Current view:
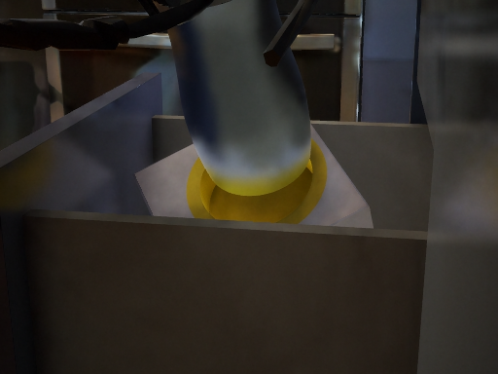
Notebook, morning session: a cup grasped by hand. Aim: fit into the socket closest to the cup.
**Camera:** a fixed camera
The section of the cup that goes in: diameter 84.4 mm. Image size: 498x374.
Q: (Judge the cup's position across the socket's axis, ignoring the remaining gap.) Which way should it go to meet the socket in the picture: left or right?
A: Left
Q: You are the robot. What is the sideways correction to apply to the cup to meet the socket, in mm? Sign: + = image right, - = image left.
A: -8 mm
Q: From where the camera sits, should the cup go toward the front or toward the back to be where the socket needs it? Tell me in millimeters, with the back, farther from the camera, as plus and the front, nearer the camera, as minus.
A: -14 mm
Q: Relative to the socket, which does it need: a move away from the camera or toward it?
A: toward
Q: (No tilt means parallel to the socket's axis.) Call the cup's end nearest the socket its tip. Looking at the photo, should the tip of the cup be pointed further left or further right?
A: It should be pointed further right.
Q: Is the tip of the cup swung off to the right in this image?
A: No.
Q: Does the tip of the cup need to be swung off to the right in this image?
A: Yes.
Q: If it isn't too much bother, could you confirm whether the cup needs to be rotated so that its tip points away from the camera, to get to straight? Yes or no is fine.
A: Yes
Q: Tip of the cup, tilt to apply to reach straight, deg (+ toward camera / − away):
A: -6.4°
